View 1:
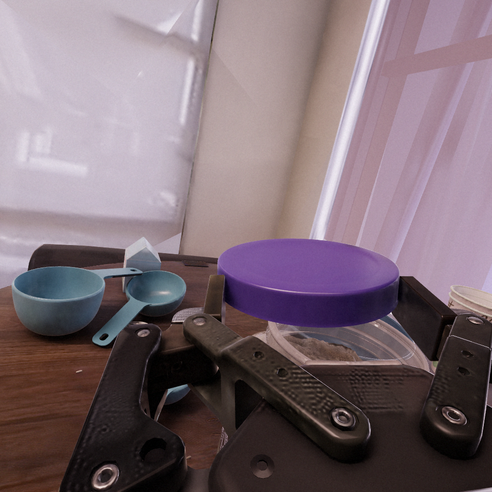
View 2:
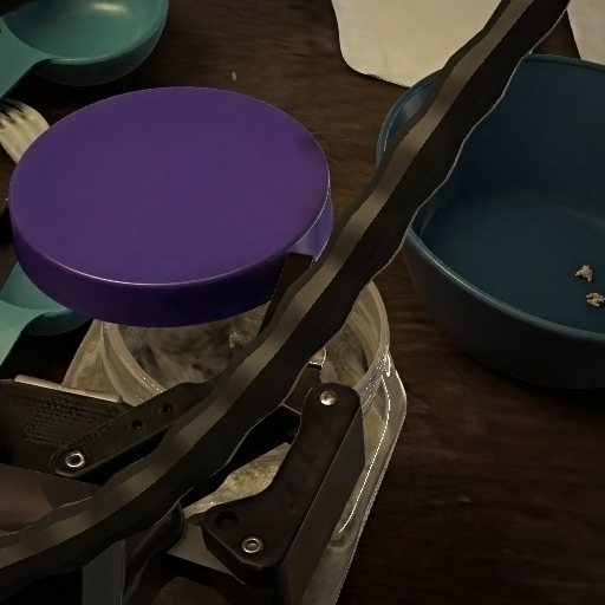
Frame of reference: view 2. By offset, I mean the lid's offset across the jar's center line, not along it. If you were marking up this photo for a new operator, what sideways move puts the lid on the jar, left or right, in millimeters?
Right, 27.5 mm
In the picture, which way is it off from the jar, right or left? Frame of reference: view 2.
left
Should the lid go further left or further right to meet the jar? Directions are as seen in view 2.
right
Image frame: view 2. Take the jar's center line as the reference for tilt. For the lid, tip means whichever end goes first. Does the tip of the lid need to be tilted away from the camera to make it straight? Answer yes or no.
yes
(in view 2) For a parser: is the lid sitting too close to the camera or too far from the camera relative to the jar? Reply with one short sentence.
It is too far from the camera.
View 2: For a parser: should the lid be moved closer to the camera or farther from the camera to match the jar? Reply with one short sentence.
It should be moved closer to the camera.
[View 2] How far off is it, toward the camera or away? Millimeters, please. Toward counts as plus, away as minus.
-11.6 mm
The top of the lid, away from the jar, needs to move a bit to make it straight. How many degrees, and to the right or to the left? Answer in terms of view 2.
11° to the right
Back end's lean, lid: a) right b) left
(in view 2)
b
